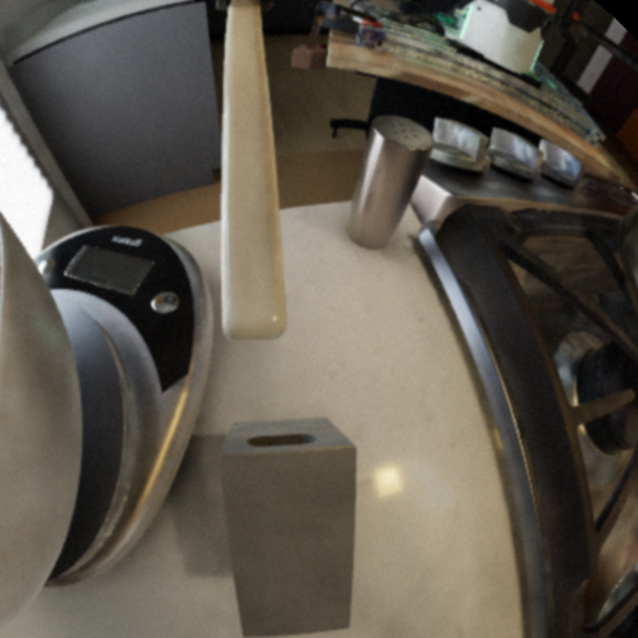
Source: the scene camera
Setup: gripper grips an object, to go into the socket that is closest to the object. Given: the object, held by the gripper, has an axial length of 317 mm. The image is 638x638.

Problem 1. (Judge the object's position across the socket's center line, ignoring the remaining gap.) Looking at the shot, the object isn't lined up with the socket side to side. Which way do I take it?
Right

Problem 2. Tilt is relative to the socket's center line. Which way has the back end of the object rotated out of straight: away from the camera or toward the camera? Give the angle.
Away from the camera, 9°
